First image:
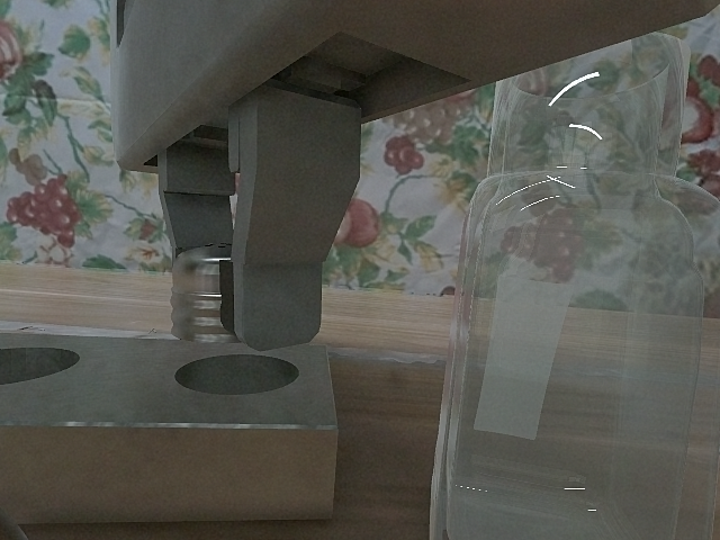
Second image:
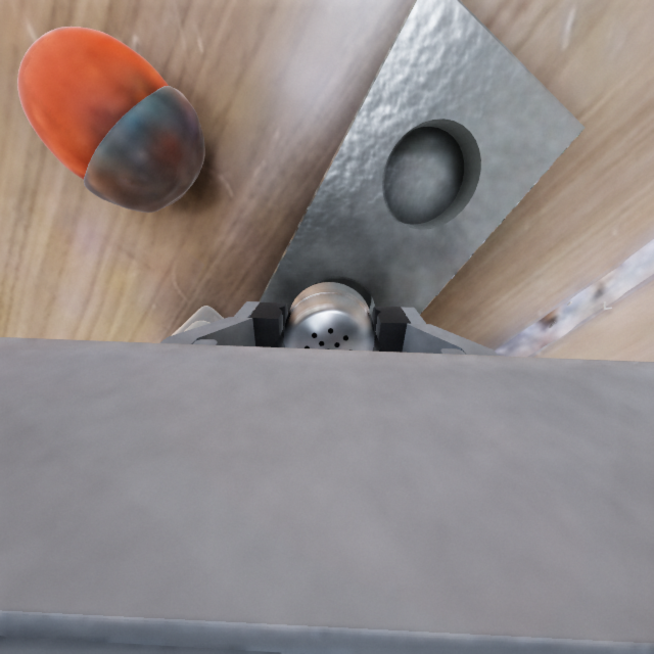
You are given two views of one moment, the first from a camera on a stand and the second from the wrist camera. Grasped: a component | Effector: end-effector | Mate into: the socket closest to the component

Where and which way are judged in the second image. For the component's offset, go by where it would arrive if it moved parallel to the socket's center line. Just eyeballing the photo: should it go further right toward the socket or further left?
It should go further right.

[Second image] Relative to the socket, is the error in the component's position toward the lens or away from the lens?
Toward the lens

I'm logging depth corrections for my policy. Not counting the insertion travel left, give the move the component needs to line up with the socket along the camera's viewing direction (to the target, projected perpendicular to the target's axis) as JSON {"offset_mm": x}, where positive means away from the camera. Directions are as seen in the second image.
{"offset_mm": 2.5}

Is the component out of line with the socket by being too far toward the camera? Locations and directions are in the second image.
Yes

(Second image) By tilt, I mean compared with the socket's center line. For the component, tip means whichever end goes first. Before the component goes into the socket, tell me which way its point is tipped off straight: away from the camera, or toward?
Away
